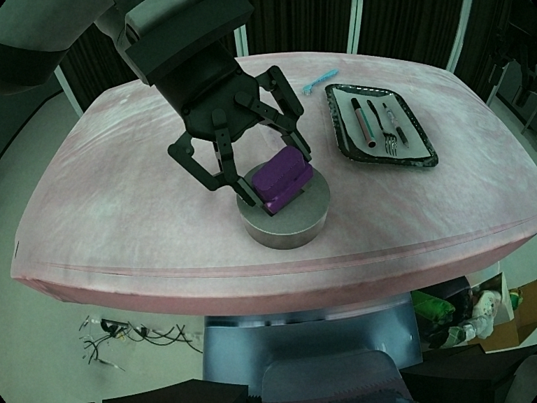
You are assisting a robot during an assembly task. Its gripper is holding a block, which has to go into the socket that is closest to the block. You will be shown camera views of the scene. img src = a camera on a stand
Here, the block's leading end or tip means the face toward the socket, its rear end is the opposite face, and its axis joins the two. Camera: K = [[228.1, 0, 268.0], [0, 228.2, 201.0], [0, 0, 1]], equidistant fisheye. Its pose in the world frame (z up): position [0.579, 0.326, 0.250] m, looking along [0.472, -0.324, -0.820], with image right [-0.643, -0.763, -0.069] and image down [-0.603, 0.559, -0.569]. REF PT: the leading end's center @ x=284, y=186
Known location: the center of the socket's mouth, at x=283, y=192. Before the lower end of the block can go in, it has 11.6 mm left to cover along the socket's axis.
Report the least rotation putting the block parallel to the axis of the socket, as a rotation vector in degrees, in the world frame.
[13, -2, 0]
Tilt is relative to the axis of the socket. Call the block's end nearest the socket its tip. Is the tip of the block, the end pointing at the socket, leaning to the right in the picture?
Yes
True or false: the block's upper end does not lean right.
true
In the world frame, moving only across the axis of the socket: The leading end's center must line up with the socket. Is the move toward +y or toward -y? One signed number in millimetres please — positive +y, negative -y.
1.0
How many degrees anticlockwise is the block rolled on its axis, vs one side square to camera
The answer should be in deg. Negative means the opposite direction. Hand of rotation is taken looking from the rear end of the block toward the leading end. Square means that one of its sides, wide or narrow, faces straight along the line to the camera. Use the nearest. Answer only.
24.8
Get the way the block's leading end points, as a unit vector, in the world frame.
[-0.04, -0.23, -0.97]
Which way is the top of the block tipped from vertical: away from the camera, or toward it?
toward
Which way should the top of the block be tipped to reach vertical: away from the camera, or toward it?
away
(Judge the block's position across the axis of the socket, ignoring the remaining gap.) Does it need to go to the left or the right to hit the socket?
left
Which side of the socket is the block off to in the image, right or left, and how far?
Right, 2.1 mm
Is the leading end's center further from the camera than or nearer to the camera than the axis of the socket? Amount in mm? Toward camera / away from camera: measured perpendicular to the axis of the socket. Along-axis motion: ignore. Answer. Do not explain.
0.8 mm nearer
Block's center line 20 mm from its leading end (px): x=281, y=176
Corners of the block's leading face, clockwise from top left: x=255, y=197, x=294, y=161, x=314, y=175, x=273, y=214
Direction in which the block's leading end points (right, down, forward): [0.27, 0.44, 0.86]
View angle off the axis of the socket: 37.0°
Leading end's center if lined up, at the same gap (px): x=283, y=185
